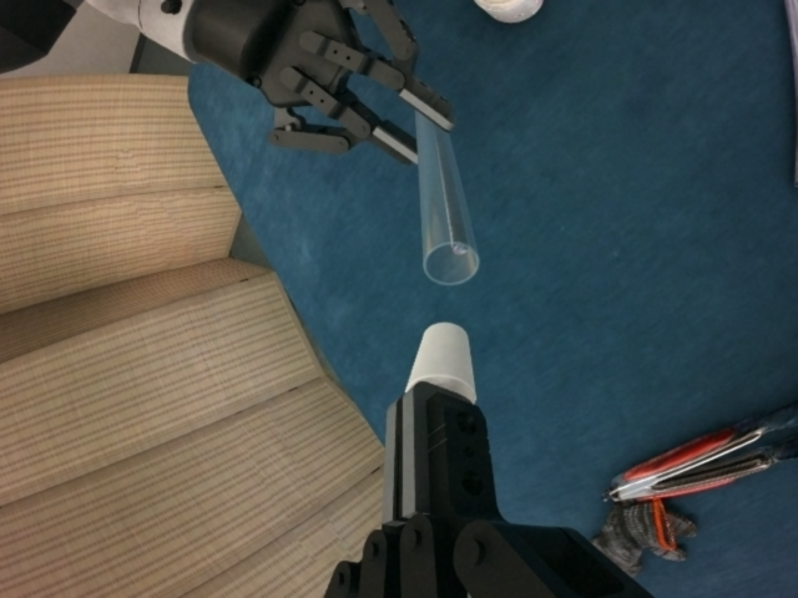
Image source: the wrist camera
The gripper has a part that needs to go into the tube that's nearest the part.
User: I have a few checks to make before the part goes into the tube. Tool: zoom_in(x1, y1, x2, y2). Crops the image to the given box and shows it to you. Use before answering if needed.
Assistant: zoom_in(340, 120, 590, 370)
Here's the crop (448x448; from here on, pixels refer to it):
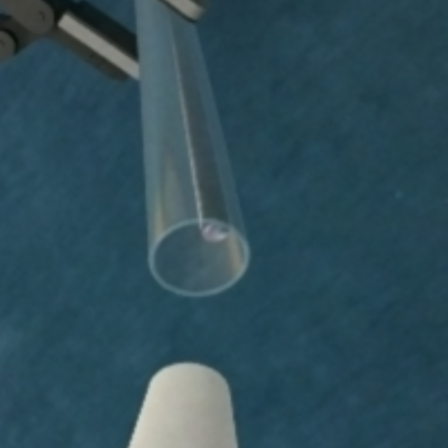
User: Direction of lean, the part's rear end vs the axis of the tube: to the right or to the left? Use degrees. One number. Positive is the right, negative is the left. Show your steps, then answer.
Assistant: Leading end at (189, 390)
10 mm back along its center line: (186, 429)
If it were straight, that would be at (192, 432)
The difference has a component of 6.1 px to the left
At about 5.6 px/mm, that's 6.1 / 5.6 = 1.1 mm
Its rear end leans asin(1.1 / 10) = 6° that way, so its leading end points to the right
=> -6
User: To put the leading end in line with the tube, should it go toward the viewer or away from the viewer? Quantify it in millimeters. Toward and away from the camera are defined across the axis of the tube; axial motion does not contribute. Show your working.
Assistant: Leading end at (189, 390), tube at (199, 260)
Gap along the axis ≈ 27.4 mm
Pushed straight in, it lands at (181, 293)
Its miss has a component of 30.6 px away from the viewer
Scale that way ≈ 3.56 px/mm
Offset = 30.6 / 3.56 = 8.6 mm
=> 8.6 mm toward
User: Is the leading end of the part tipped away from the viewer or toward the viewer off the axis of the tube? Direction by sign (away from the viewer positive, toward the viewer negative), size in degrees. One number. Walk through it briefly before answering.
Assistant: Leading end at (189, 390)
10 mm back along its center line: (186, 429)
If it were straight, that would be at (192, 432)
The difference has a component of 3.6 px toward the viewer
At about 3.32 px/mm, that's 3.6 / 3.32 = 1.1 mm
Its rear end leans asin(1.1 / 10) = 6° that way, so its leading end points away from the viewer
=> 6
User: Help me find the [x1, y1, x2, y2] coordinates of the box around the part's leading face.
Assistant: [148, 360, 230, 418]
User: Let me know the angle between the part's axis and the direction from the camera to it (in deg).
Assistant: 44
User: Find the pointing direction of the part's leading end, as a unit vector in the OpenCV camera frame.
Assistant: [0.15, -0.62, 0.77]
